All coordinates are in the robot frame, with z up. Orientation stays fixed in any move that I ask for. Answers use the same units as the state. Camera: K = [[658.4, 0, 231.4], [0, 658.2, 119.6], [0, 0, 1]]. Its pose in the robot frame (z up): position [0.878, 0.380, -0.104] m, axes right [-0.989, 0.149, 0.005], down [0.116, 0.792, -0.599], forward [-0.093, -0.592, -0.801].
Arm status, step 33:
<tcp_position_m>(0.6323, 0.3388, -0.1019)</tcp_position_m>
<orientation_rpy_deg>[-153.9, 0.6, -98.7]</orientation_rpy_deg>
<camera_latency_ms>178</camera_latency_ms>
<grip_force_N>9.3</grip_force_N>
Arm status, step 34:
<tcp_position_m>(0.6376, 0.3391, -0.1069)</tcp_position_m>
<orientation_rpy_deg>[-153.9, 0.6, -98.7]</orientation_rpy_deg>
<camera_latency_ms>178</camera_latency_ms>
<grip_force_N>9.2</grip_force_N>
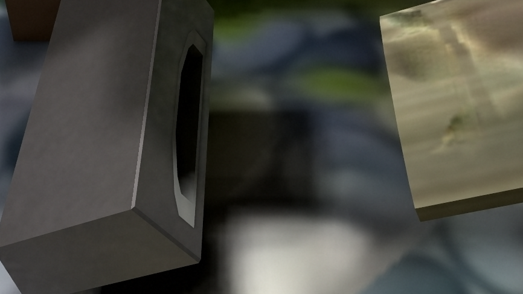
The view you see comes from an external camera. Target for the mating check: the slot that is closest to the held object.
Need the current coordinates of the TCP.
(0.6376, 0.3391, -0.1069)
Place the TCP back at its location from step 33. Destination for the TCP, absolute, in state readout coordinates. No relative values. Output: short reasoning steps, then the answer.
Now at (0.6376, 0.3391, -0.1069)
Move by (-0.0053, -0.0003, 0.0050)
x: 0.6376 - 0.0053 = 0.6323
y: 0.3391 - 0.0003 = 0.3388
z: -0.1069 + 0.0050 = -0.1019
Answer: (0.6323, 0.3388, -0.1019)
